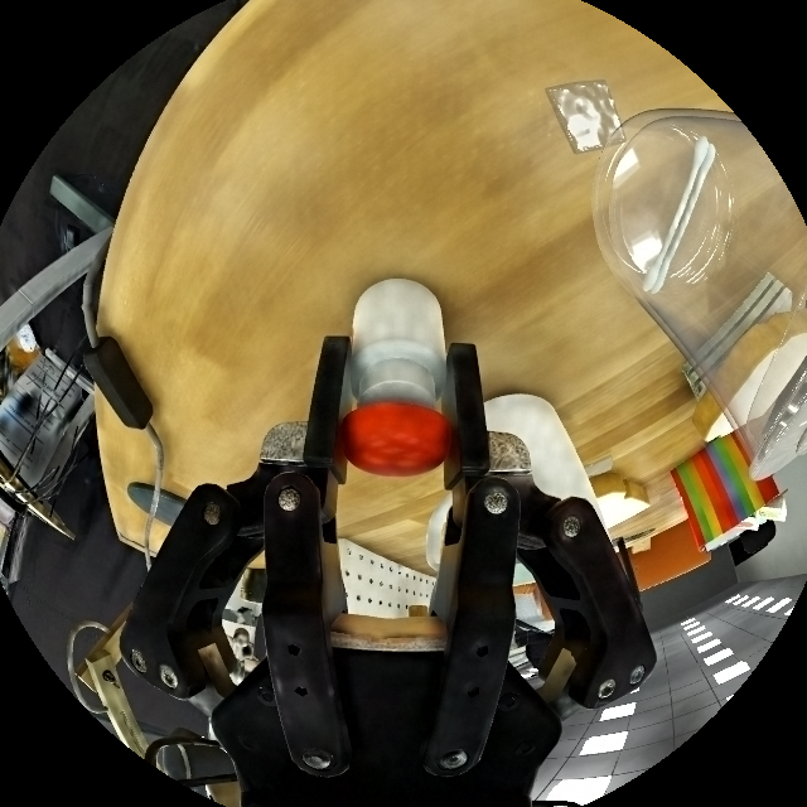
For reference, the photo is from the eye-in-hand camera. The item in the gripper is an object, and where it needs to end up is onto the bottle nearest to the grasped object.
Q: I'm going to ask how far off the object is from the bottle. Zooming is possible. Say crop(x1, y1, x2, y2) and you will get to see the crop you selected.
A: crop(300, 340, 450, 490)
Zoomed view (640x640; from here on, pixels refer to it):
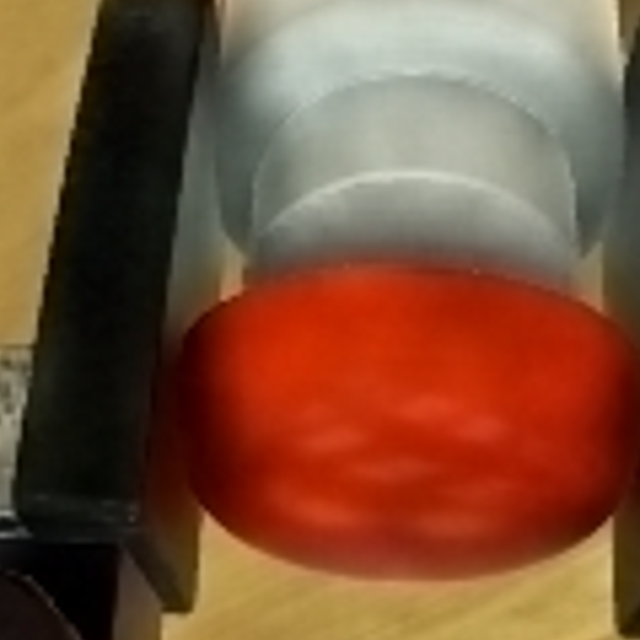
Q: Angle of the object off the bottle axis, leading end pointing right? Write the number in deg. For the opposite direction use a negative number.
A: 1
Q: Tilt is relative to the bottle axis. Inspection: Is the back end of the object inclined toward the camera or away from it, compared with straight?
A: The back end is inclined 14° away from the camera.
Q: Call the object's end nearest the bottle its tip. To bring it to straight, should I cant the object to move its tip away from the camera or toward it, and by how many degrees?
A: Tip away from the camera, 14°
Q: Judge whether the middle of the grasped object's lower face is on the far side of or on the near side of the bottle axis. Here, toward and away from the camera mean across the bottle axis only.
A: Far side
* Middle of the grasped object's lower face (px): (409, 376)
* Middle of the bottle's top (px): (412, 303)
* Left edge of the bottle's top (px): (240, 301)
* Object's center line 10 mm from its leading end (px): (405, 525)
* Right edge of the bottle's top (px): (584, 305)
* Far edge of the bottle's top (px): (411, 408)
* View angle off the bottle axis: 48 degrees
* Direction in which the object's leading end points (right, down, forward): [0.02, -0.87, 0.49]
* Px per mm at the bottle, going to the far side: 10.3
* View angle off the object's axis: 65 degrees
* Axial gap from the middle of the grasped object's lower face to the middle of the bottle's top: 4.0 mm
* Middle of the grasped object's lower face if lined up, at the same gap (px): (411, 352)
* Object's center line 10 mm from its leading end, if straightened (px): (408, 508)
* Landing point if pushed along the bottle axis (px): (410, 328)
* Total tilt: 14 degrees
